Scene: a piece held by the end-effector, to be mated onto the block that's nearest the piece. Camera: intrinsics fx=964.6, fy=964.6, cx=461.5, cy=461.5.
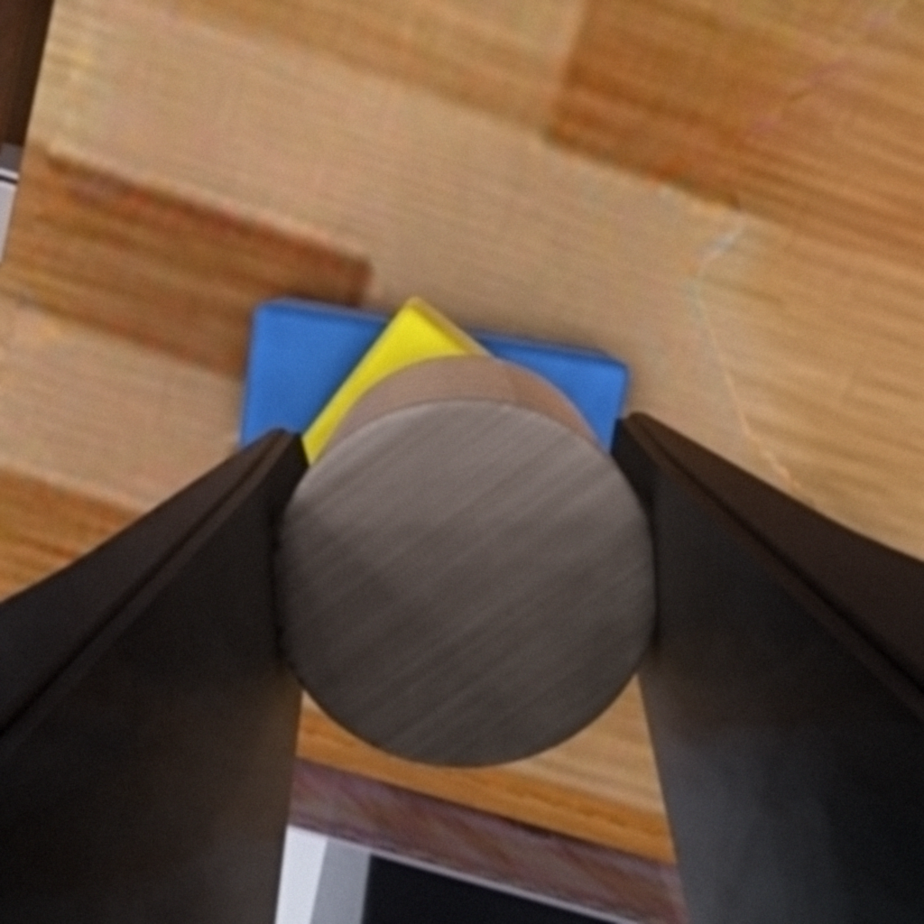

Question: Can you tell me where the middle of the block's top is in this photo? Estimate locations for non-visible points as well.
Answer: (432, 464)
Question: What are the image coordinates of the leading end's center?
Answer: (462, 496)
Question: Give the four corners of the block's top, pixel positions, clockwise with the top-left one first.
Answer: (406, 302), (593, 450), (456, 615), (270, 478)
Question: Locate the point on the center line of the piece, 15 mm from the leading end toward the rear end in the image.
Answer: (463, 538)
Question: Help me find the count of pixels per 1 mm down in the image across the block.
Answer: 7.0
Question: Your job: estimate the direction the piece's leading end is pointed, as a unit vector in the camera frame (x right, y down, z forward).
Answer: [-0.01, -0.22, 0.97]
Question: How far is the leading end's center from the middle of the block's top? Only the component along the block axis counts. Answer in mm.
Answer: Unclear from nearly end-on: probably 22 to 36 mm. A look from the side would help.
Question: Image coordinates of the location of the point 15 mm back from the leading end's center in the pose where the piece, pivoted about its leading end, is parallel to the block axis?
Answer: (464, 537)
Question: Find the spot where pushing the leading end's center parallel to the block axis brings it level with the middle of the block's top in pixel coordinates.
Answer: (458, 440)
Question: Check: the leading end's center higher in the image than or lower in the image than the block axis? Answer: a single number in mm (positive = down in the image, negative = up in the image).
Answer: -3.5
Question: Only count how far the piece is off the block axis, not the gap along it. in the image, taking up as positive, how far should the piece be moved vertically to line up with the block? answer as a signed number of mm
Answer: -3.5 mm
